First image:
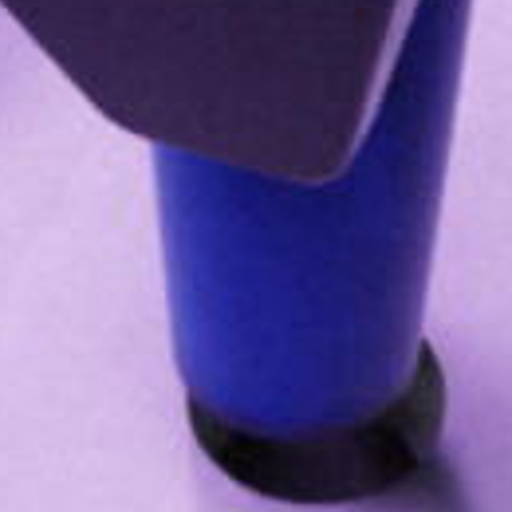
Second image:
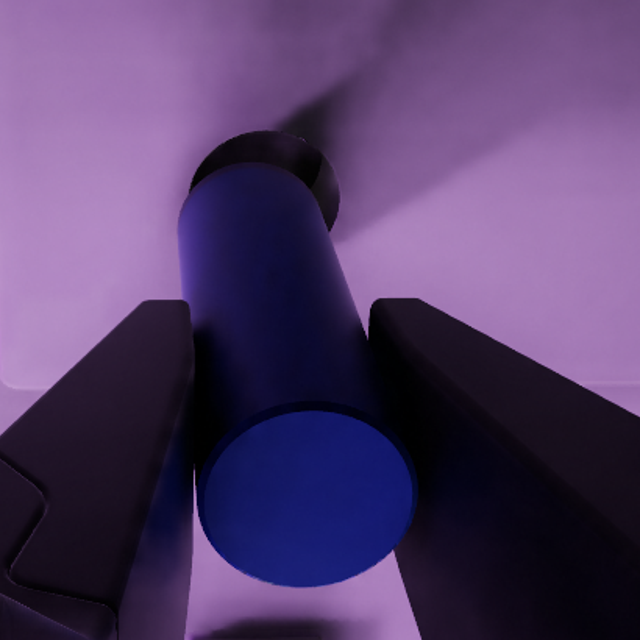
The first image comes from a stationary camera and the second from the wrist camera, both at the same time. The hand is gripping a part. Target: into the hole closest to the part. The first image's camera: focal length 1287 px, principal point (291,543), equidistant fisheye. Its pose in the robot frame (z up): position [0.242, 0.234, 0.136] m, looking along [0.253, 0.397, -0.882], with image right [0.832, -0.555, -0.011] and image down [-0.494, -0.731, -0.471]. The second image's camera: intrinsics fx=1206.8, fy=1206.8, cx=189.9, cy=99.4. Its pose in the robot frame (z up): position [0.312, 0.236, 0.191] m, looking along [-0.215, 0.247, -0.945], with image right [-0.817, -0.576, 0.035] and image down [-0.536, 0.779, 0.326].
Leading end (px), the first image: (295,341)
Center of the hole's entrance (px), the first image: (316,391)
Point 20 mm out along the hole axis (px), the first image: (318,175)
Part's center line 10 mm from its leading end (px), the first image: (297,239)
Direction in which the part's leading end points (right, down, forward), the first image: [-0.01, 0.47, 0.88]
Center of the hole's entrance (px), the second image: (264,201)
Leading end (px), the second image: (249,228)
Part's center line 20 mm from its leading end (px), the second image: (265,313)
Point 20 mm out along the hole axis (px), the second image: (283,286)
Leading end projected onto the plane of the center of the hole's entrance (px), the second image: (248,220)
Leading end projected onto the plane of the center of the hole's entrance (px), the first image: (295,360)
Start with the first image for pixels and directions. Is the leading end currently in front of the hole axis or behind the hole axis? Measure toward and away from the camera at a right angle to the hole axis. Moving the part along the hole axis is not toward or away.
Behind
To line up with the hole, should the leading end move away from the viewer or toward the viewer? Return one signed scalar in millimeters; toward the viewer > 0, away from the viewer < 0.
2
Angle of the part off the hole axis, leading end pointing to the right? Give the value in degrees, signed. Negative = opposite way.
-1
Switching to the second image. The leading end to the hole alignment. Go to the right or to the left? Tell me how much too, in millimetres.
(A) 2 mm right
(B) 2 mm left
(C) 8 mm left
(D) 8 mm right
A
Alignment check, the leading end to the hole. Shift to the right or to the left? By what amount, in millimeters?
2 mm right
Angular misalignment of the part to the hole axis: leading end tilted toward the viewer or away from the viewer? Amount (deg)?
1 deg away
